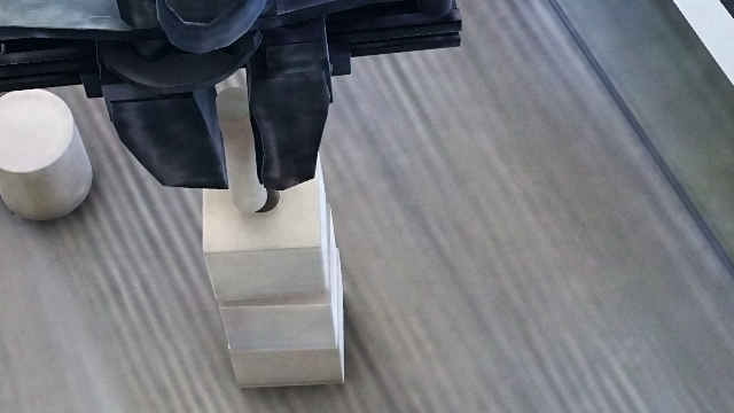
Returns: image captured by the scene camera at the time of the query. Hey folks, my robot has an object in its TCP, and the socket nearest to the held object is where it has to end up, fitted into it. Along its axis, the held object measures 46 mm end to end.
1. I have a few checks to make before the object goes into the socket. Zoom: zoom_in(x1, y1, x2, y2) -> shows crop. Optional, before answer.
zoom_in(170, 110, 340, 280)
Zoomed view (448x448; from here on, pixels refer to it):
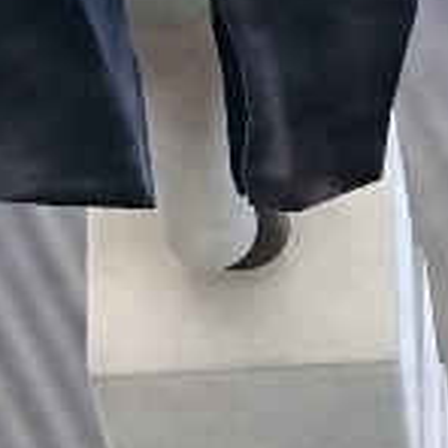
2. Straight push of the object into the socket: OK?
No. Swing the object's top 3.4 deg away from the viewer, pivoting on its lower end. Move the object 3 mm to the right and 2 mm away from the viewer. Then guide it straight in.
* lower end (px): (210, 231)
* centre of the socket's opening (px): (239, 226)
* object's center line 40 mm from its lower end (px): (175, 19)
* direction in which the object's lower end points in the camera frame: [0.01, 0.44, 0.90]
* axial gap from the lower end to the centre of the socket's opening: 4 mm
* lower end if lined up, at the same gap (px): (235, 205)
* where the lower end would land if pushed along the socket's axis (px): (214, 252)
